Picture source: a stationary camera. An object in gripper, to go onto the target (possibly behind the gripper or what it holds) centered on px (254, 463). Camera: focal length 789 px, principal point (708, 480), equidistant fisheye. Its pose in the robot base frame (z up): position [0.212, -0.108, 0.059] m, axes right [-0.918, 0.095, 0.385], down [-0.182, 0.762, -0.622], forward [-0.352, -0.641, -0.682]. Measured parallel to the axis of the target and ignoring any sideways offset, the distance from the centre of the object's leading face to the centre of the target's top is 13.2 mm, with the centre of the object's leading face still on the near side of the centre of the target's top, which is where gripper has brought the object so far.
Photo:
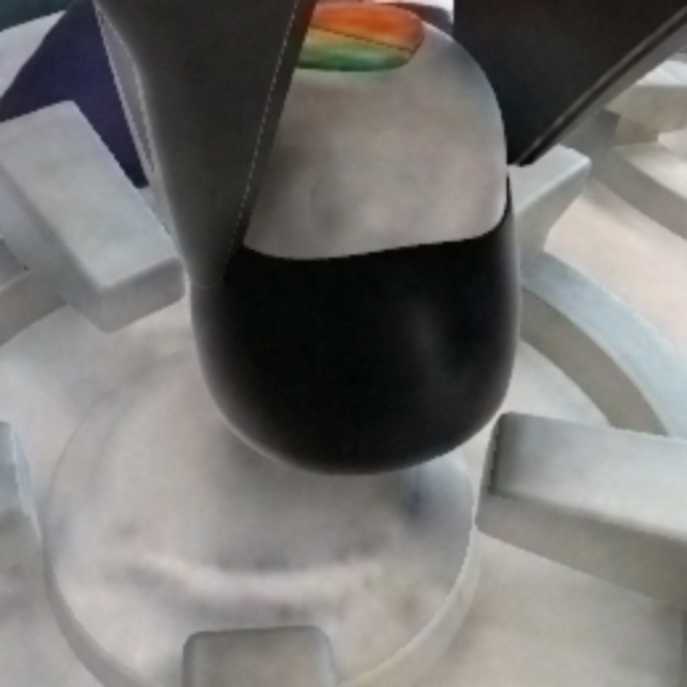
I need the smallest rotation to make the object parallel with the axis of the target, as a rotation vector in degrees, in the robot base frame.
[-3, -5, 0]
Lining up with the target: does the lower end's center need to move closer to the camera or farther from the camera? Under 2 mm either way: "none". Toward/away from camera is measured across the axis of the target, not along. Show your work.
Lower end at (350, 347), target at (254, 463)
Gap along the axis ≈ 13.2 mm
Pushed straight on, it lands at (342, 440)
Its miss has a component of 23.2 px farther from the camera
Scale that way ≈ 7.43 px/mm
Offset = 23.2 / 7.43 = 3.1 mm
Answer: closer
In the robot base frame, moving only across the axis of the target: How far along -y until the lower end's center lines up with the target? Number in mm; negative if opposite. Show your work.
Move right ≈ -9.4 mm, along [-0.97, -0.24, 0.00]
Move farther from the camera ≈ -3.1 mm, along [0.24, -0.97, 0.00]
y: -9.4 × -0.24 + -3.1 × -0.97 = 5.3 mm
Answer: -5.3
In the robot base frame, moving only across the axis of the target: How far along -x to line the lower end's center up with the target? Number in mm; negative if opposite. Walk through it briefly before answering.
Move right ≈ -9.4 mm, along [-0.97, -0.24, 0.00]
Move farther from the camera ≈ -3.1 mm, along [0.24, -0.97, 0.00]
x: -9.4 × -0.97 + -3.1 × 0.24 = 8.4 mm
Answer: -8.4
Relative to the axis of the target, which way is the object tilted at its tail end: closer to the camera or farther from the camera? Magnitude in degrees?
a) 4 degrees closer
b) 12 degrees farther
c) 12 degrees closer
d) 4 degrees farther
d
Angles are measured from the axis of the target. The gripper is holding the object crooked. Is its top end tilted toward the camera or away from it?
away
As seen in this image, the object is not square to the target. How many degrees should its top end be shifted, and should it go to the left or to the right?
4 degrees, to the right
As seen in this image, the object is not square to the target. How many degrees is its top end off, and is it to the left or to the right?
4 degrees, to the left
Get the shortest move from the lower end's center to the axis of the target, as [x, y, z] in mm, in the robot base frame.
[8.4, 5.3, 0.0]
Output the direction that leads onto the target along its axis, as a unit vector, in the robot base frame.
[0.00, 0.00, -1.00]
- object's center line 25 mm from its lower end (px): (367, 93)
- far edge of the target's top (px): (263, 344)
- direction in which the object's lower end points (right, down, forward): [-0.30, 0.67, 0.68]
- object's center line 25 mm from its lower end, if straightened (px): (388, 103)
